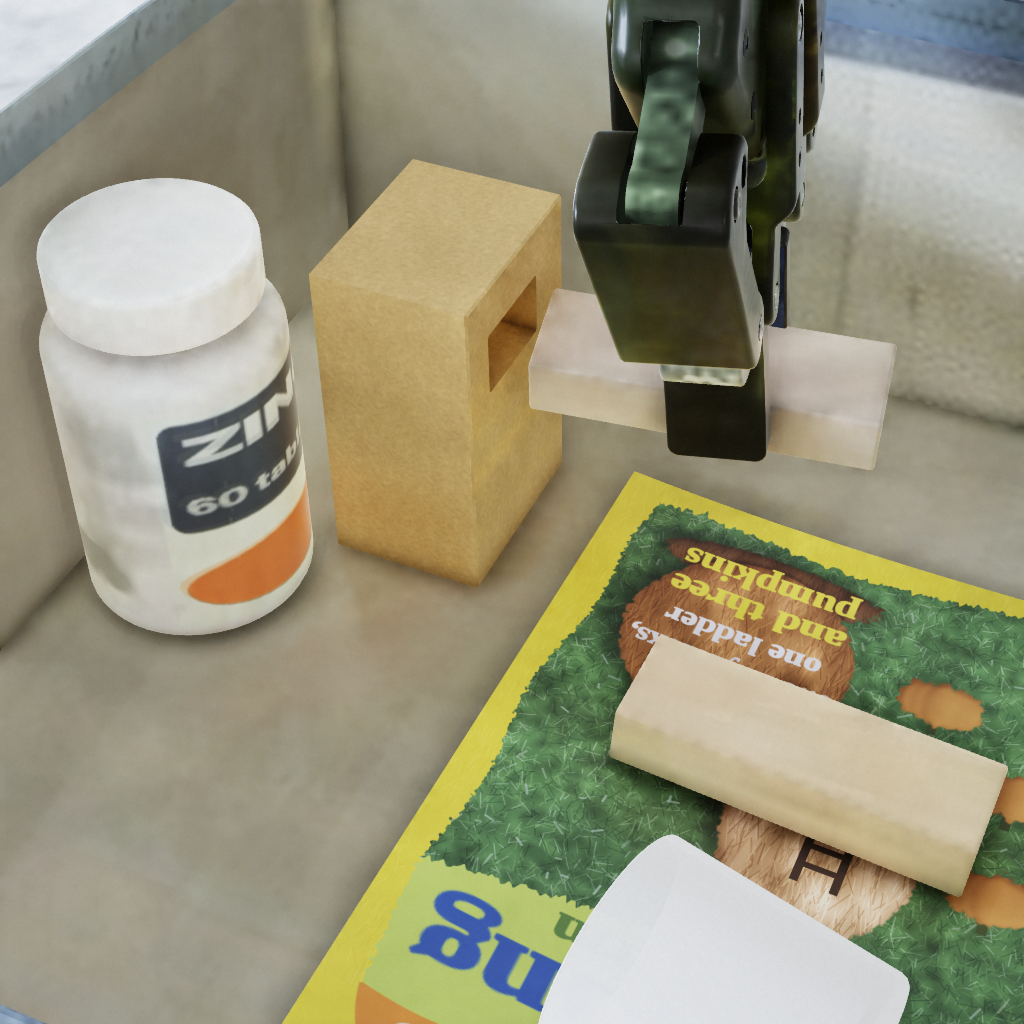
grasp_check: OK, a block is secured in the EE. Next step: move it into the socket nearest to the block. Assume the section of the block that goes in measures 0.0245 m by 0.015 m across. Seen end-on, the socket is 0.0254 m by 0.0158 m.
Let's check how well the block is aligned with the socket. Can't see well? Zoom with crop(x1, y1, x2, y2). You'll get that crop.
crop(350, 50, 980, 680)
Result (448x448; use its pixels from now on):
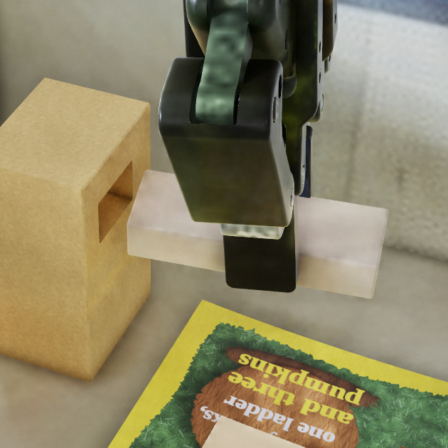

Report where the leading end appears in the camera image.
(136, 211)

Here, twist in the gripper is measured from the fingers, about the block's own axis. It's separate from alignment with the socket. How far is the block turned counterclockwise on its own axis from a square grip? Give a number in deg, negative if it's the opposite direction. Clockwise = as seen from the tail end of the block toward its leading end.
+8.6

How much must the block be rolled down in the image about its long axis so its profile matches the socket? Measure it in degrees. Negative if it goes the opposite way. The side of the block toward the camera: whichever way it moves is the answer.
-8.8

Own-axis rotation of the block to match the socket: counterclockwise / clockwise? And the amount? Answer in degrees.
clockwise, 8.8°

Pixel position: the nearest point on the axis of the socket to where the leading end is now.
(136, 207)

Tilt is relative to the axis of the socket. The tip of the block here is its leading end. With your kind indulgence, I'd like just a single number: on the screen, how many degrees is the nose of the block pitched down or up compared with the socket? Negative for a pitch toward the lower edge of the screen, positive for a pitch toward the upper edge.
-5.1°

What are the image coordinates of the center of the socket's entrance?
(115, 201)

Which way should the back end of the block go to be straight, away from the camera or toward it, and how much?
Toward the camera, 9.5 degrees.

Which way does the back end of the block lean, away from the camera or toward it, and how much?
Away from the camera, 9.5 degrees.

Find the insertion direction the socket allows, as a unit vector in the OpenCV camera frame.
[-0.91, -0.27, 0.32]

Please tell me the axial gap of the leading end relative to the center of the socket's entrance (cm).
0.69 cm

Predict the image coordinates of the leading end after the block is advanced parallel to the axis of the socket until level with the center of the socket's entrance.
(116, 206)

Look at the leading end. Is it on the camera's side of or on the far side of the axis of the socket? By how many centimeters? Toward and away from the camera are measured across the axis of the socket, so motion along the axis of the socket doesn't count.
far side, 0.12 cm

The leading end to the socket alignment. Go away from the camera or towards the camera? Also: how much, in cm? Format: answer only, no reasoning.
towards, 0.12 cm

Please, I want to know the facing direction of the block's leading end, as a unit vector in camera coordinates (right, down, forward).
[-0.97, -0.18, 0.17]
